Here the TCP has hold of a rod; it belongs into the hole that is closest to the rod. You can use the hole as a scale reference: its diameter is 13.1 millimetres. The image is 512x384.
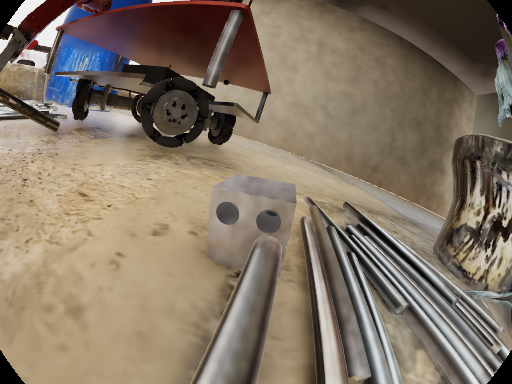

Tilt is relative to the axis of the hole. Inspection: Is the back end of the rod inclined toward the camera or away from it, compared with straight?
The back end is inclined 2° away from the camera.

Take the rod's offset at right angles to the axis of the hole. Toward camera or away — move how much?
2.2 mm toward the camera.

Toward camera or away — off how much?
2.2 mm away from the camera.

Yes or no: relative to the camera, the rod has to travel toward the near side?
Yes

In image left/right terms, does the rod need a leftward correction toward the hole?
Yes
